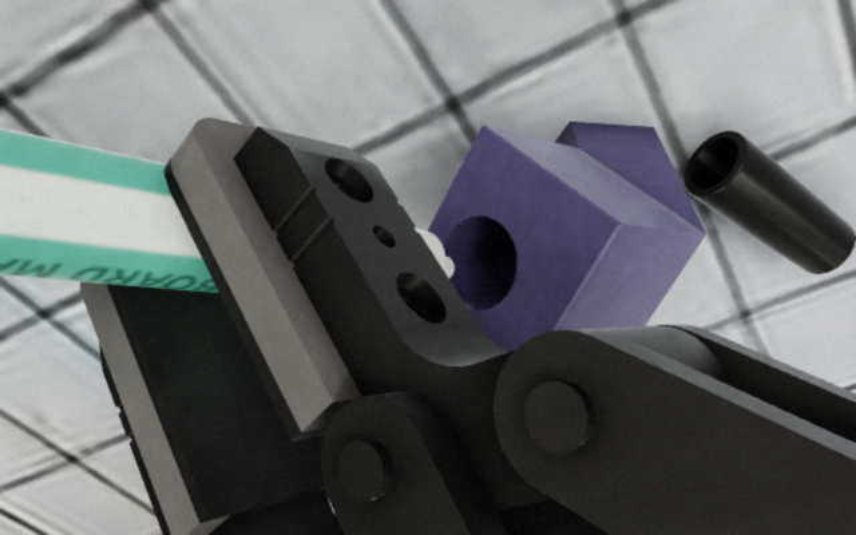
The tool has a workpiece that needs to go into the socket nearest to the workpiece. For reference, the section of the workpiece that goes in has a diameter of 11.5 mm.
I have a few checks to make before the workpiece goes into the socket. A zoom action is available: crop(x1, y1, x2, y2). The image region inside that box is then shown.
crop(360, 150, 580, 370)
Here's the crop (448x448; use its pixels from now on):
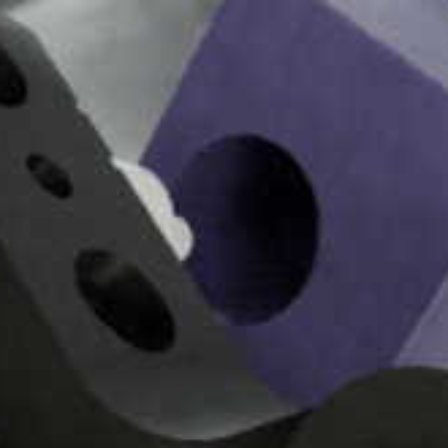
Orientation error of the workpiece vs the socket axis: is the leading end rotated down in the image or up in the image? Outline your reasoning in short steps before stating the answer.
Leading end at [187, 242]
10 mm back along its center line: [111, 231]
If it were straight, that would be at [108, 241]
The difference has a component of 9.7 px up in the image
At about 12.58 px/mm, that's 9.7 / 12.58 = 0.8 mm
Its rear end leans asin(0.8 / 10) = 5° that way, so its leading end points down in the image
Answer: down
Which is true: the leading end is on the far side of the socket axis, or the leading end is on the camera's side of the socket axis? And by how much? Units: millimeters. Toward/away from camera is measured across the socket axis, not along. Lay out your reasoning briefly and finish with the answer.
Leading end at [187, 242], socket at [239, 230]
Gap along the axis ≈ 2.1 mm
Pushed straight in, it lands at [203, 243]
Its miss has a component of 35.5 px away from the camera
Scale that way ≈ 9.37 px/mm
Offset = 35.5 / 9.37 = 3.8 mm
Answer: far side, 3.8 mm
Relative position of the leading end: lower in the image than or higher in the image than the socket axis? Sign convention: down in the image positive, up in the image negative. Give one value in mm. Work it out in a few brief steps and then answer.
Leading end at [187, 242], socket at [239, 230]
Gap along the axis ≈ 2.1 mm
Pushed straight in, it lands at [203, 243]
Its miss has a component of 13.9 px down in the image
Scale that way ≈ 11.85 px/mm
Offset = 13.9 / 11.85 = 1.2 mm
Answer: 1.2
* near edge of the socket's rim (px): [319, 232]
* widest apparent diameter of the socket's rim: 192 px
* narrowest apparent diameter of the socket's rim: 153 px
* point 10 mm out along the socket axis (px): [162, 227]
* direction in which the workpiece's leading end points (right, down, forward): [0.63, 0.09, 0.77]
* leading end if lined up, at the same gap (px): [223, 229]
